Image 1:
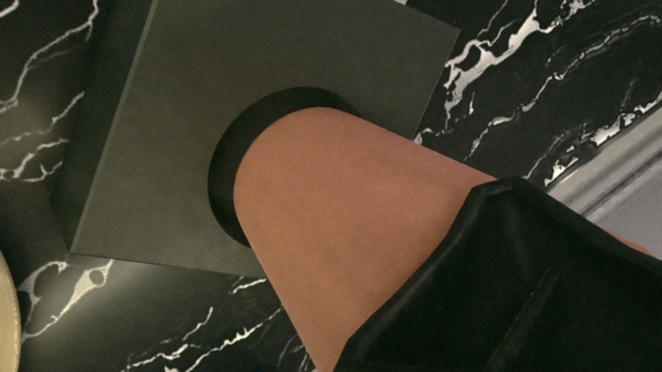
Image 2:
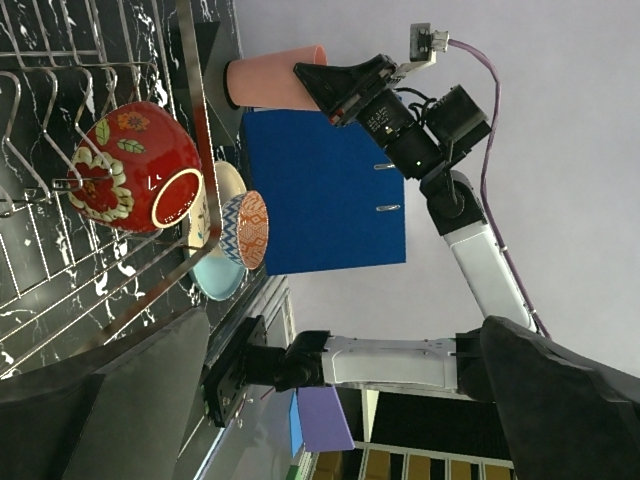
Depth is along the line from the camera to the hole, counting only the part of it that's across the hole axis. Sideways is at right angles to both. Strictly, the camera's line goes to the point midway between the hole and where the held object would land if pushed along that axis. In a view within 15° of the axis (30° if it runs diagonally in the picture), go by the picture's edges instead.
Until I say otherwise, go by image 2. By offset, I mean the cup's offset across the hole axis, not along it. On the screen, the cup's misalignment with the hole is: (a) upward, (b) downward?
(a) upward
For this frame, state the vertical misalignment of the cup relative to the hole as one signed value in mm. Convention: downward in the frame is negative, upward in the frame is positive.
+3.4 mm
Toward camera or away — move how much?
6.1 mm toward the camera.
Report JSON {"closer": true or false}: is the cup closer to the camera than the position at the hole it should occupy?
{"closer": false}
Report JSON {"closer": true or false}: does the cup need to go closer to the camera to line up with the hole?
{"closer": true}
